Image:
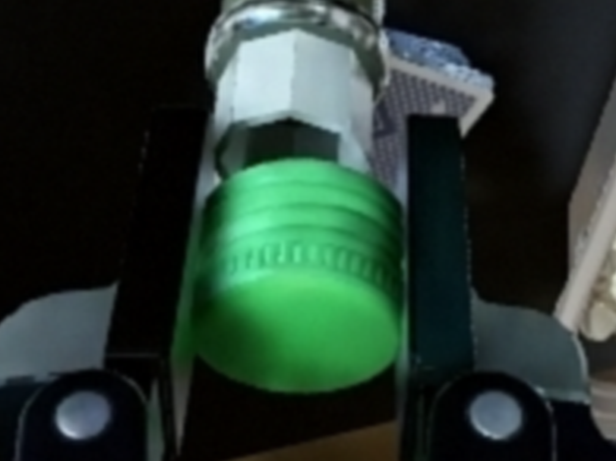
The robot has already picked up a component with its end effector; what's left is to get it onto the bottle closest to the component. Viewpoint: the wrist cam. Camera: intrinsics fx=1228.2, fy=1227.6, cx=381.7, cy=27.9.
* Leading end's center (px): x=304, y=218
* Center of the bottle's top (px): x=288, y=163
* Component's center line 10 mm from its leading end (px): x=300, y=287
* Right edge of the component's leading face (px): x=407, y=224
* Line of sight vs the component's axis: 52.5°
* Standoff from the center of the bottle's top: 8 mm
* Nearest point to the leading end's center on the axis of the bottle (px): x=284, y=216
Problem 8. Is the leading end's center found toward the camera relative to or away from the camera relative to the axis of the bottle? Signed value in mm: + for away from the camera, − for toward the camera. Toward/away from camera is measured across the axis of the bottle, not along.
0
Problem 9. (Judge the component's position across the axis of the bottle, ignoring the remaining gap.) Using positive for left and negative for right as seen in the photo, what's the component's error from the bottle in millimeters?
-2 mm
